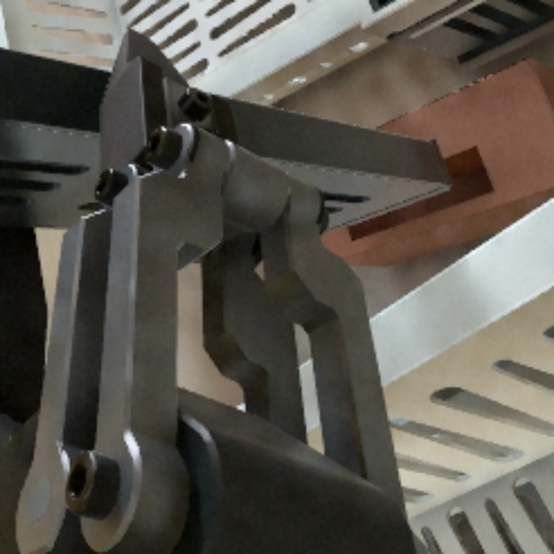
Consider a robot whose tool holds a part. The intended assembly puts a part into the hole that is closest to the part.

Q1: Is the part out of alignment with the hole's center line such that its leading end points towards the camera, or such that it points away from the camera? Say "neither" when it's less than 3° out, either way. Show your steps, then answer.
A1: Leading end at (394, 196)
50 mm back along its center line: (311, 186)
If it were straight, that would be at (309, 185)
The difference has a component of 2.1 px towards the camera
At about 2.84 px/mm, that's 2.1 / 2.84 = 0.7 mm
Its rear end leans asin(0.7 / 50) = 1° that way, so its leading end points away from the camera
Answer: neither
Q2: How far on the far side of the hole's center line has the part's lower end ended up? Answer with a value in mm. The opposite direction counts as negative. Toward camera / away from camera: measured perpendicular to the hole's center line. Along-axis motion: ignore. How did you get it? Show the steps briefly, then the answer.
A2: Leading end at (394, 196), hole at (410, 196)
Gap along the axis ≈ 16.6 mm
Pushed straight in, it lands at (418, 199)
Its miss has a component of 7.8 px towards the camera
Scale that way ≈ 2.69 px/mm
Offset = 7.8 / 2.69 = 2.9 mm
Answer: -2.9
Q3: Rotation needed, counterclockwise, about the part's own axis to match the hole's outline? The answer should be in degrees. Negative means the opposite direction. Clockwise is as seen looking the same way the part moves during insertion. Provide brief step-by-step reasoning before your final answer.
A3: Across its leading end, its midline runs from (390, 183) to (398, 208)
Matched to the hole, that would run from (390, 183) to (398, 208)
So it's rolled about 0°
Answer: 0
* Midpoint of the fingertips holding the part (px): (68, 118)
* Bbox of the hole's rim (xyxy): [339, 145, 494, 241]
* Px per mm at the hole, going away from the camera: 2.7
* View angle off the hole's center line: 28°
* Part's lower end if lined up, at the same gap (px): (386, 193)
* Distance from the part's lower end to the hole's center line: 3.0 mm
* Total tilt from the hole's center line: 1°
